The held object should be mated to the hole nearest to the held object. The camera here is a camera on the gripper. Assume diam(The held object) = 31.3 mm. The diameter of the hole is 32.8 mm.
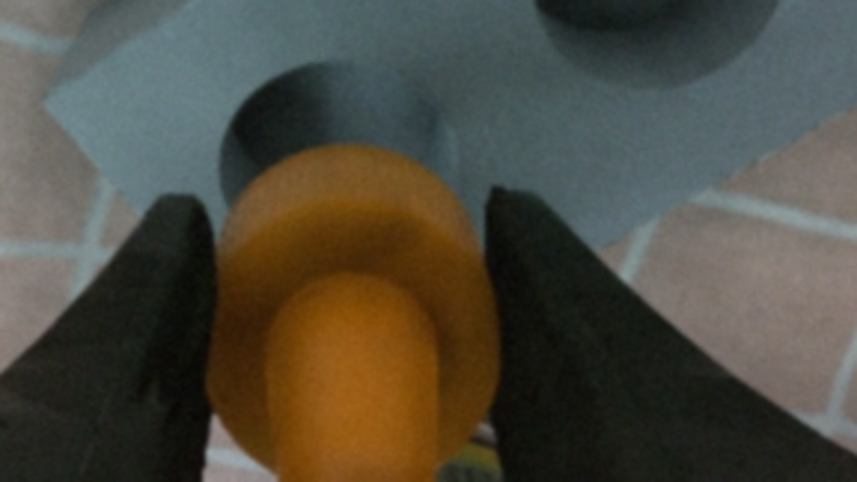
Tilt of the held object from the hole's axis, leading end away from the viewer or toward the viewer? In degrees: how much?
Away, 13°
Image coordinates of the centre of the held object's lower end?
(347, 274)
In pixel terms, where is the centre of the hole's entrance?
(338, 170)
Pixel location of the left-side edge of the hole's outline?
(218, 176)
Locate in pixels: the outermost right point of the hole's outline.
(458, 164)
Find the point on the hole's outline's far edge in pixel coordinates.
(343, 271)
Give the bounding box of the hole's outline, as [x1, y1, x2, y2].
[219, 61, 457, 271]
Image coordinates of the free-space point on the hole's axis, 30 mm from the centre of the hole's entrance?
(345, 314)
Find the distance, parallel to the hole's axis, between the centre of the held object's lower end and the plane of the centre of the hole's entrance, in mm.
22.3 mm
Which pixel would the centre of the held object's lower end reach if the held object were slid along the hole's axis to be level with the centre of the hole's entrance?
(342, 173)
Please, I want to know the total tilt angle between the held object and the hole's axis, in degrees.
13°
